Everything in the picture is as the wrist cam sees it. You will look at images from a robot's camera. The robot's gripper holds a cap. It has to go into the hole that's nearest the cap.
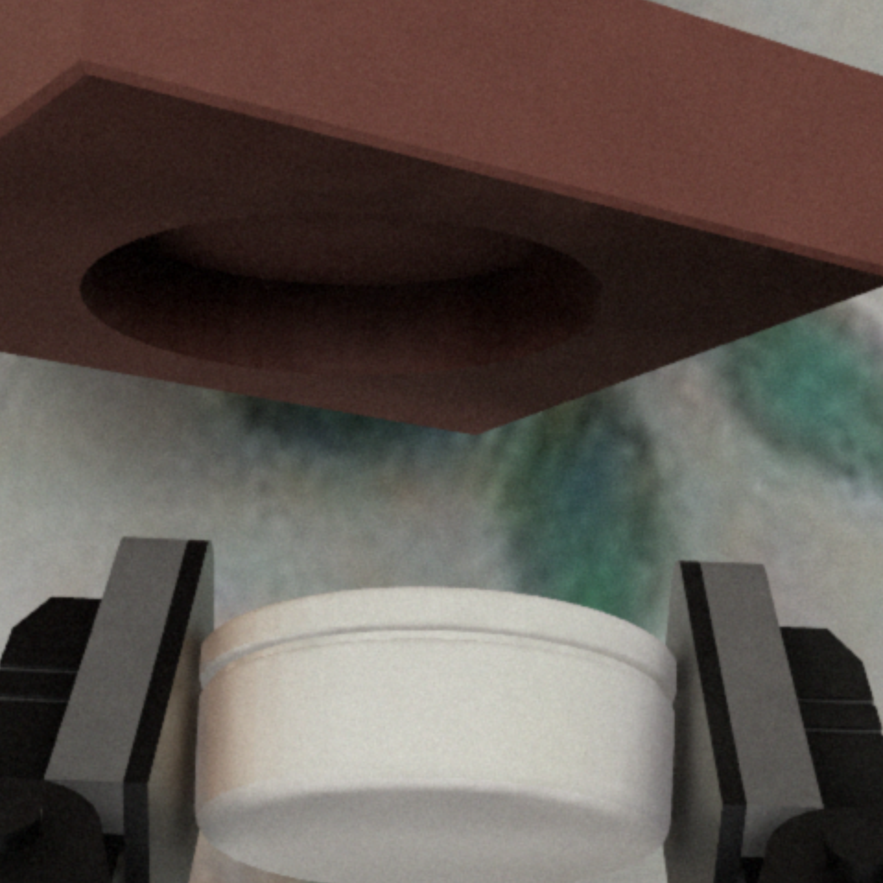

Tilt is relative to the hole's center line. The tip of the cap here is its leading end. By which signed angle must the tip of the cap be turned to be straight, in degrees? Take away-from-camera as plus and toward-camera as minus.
-9°
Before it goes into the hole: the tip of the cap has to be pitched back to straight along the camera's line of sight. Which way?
Toward the lens
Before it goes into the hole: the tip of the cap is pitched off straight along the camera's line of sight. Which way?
Away from the lens
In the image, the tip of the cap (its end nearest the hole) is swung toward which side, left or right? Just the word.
right
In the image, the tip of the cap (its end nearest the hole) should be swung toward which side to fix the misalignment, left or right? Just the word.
left
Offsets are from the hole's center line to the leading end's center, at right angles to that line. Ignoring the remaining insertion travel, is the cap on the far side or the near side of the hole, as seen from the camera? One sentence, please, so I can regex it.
It is on the near side.
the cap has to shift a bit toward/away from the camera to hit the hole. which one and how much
away, 4 mm
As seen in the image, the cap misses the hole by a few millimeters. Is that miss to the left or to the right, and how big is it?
To the right, 8 mm
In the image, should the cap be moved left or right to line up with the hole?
Left
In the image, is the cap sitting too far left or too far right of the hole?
Right
